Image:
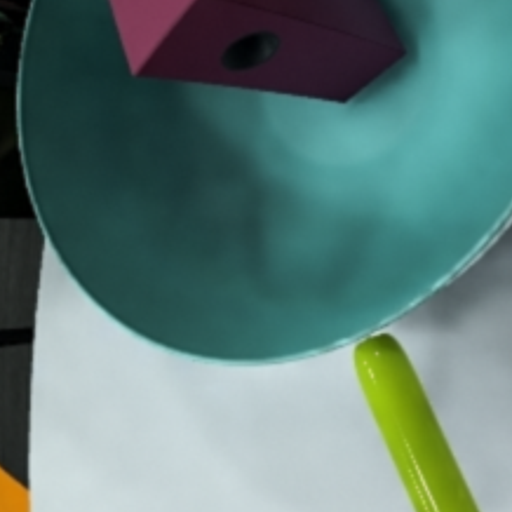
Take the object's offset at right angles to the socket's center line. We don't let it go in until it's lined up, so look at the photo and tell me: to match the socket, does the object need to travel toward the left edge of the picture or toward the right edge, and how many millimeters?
Toward the right edge, 1.7 mm

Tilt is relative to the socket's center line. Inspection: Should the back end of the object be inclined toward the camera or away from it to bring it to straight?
The back end should be inclined 9° away from the camera.

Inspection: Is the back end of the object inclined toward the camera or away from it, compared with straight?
The back end is inclined 9° toward the camera.

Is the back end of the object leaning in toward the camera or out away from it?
toward
